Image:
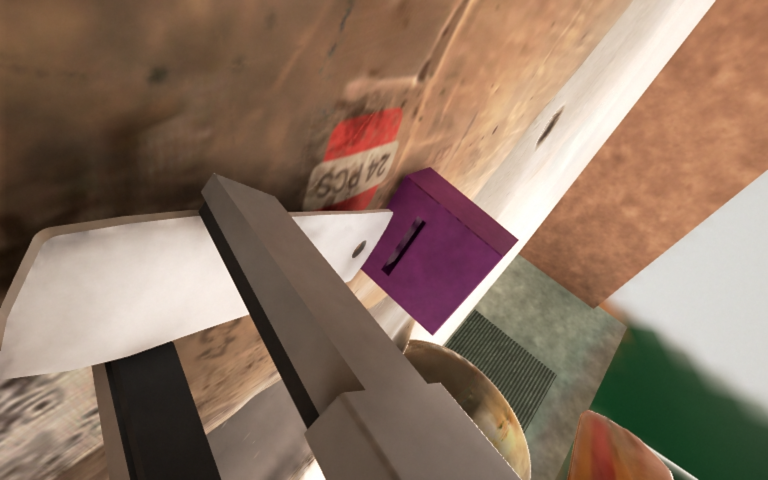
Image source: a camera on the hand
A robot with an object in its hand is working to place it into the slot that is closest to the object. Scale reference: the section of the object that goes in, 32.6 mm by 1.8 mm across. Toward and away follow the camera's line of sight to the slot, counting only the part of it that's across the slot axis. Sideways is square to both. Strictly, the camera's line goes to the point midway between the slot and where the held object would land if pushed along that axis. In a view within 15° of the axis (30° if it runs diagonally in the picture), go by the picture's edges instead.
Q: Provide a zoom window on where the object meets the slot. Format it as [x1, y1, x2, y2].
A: [80, 40, 520, 480]
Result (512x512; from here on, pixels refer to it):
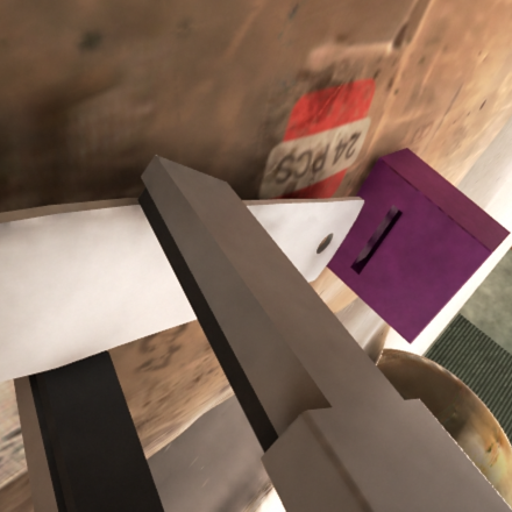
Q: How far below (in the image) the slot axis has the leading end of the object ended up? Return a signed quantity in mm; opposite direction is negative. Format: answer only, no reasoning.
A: -7.0
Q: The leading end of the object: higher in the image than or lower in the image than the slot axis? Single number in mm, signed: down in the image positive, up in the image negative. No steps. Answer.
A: -7.0
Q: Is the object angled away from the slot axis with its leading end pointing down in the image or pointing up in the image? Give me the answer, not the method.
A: down
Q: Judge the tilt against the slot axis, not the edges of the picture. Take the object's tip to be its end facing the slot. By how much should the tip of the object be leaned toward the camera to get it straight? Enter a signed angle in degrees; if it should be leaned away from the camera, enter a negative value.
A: 16°
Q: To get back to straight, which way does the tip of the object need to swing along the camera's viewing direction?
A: Toward the camera
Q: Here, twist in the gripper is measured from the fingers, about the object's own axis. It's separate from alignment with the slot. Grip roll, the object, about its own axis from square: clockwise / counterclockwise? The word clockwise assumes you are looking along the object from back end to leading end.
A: counterclockwise
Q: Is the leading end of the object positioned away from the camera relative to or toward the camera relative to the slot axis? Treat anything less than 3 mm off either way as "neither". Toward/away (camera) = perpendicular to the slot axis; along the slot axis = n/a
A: toward
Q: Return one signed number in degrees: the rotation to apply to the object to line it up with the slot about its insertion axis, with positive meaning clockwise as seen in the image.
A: 6
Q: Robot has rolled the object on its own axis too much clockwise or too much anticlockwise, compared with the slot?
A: anticlockwise
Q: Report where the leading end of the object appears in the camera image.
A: (340, 239)
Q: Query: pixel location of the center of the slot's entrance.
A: (375, 241)
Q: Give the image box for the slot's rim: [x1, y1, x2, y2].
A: [350, 204, 402, 275]
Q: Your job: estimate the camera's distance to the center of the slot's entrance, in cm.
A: 19.9 cm
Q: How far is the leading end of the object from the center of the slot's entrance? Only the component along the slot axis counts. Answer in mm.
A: 30.5 mm
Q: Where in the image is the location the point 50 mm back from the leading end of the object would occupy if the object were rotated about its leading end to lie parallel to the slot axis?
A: (236, 297)
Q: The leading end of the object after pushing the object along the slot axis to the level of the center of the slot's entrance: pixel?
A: (382, 216)
